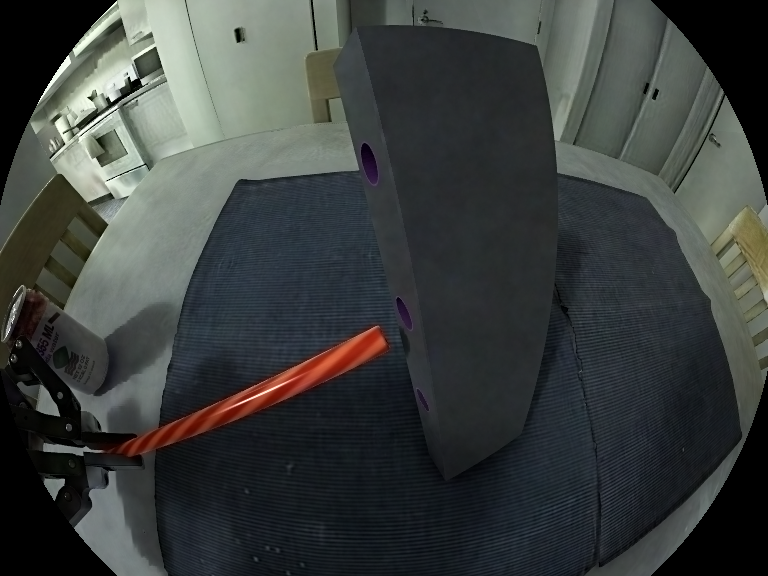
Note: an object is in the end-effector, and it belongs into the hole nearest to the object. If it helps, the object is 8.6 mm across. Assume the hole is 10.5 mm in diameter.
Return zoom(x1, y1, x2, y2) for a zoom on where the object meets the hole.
zoom(290, 230, 450, 390)
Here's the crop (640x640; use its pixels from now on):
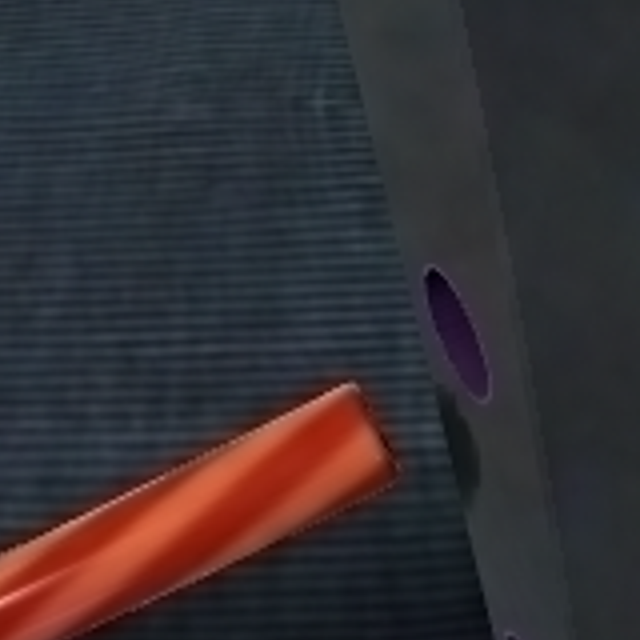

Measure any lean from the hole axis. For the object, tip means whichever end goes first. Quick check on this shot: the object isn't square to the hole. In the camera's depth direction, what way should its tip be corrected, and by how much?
Away from the camera, 12°

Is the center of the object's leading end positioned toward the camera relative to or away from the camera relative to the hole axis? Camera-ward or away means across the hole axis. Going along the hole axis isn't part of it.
away

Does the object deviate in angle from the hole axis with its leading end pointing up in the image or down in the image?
up

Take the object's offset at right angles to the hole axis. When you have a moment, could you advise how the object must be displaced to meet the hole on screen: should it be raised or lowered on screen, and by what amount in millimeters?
Raised, 4.3 mm

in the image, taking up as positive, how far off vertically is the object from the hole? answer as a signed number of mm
-4.3 mm
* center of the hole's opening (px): (456, 334)
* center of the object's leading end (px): (378, 428)
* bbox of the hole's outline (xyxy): [425, 269, 488, 399]
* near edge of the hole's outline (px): (472, 325)
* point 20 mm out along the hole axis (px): (206, 437)
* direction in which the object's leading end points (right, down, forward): [0.89, -0.46, 0.02]
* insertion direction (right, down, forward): [0.91, -0.35, 0.22]
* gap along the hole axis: 7.4 mm
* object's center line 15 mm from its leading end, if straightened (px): (199, 502)
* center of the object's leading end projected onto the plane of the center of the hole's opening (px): (463, 392)
